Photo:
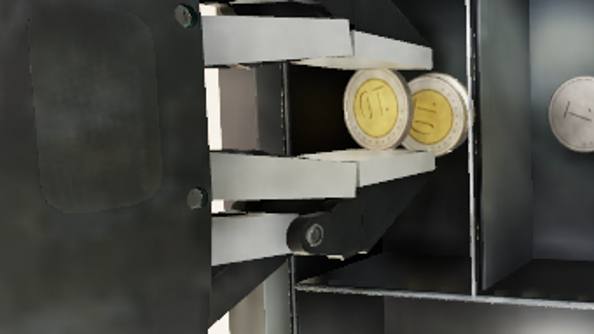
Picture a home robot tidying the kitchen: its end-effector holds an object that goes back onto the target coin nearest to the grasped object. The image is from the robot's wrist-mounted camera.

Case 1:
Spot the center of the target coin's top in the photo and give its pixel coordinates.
[427, 116]
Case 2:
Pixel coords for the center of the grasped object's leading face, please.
[380, 108]
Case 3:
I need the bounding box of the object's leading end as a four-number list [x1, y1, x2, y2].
[348, 64, 413, 151]
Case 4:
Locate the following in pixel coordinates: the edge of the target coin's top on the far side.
[390, 115]
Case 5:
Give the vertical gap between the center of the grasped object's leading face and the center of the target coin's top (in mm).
11.8 mm
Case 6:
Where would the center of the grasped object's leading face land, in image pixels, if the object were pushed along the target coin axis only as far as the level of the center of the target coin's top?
[403, 109]
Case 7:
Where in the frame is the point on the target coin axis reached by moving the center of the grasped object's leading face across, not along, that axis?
[405, 116]
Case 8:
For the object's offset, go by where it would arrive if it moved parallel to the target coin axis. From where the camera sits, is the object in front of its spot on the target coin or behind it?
behind
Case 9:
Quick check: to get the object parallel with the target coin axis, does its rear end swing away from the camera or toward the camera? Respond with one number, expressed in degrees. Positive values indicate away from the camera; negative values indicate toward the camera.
-10
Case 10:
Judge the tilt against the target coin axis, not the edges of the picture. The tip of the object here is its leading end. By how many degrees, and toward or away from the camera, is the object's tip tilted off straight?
10 degrees, toward the camera.
